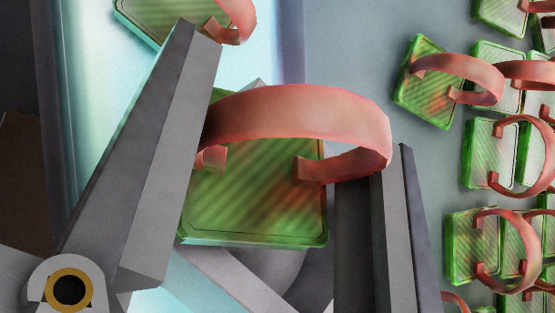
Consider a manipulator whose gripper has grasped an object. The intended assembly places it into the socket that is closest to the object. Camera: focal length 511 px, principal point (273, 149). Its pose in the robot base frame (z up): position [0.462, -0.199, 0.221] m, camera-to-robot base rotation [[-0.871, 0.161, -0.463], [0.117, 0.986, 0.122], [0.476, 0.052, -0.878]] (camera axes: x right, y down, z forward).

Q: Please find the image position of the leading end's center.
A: (243, 174)
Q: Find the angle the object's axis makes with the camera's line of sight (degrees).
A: 31
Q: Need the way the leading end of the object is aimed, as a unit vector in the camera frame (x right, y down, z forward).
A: [-0.50, 0.30, 0.81]
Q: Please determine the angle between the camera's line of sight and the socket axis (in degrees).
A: 36
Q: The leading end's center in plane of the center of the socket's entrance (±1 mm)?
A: no
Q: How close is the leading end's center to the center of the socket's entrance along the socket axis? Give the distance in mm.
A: 6.1 mm
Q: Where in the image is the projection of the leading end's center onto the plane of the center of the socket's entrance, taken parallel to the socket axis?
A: (232, 178)
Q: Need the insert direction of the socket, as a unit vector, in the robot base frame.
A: [0.14, 0.26, -0.95]
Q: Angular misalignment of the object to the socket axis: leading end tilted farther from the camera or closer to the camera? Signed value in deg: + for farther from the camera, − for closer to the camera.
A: 2
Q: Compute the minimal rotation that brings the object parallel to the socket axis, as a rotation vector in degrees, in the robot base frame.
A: [-5, -2, -1]
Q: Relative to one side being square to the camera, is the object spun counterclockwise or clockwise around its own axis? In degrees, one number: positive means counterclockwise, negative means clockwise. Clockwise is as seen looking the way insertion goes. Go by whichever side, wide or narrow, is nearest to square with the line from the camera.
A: -34
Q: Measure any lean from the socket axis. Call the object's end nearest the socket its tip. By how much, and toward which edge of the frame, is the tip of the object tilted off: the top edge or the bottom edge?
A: 5° toward the bottom edge
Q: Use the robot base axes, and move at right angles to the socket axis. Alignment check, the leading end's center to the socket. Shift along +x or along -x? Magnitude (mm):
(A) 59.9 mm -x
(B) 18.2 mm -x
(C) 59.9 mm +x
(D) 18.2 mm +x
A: B
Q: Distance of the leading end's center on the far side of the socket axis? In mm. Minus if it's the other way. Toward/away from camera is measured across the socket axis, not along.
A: -17.7
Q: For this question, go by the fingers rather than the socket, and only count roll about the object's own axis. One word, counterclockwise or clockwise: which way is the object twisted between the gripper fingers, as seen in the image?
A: counterclockwise
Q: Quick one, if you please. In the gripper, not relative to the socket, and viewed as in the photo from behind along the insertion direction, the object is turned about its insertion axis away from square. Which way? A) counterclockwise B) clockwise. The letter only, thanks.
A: A
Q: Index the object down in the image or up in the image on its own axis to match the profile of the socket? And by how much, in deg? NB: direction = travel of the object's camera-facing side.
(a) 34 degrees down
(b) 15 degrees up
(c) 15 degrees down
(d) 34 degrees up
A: d
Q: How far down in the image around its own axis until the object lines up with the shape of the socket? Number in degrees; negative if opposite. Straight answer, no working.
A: -34
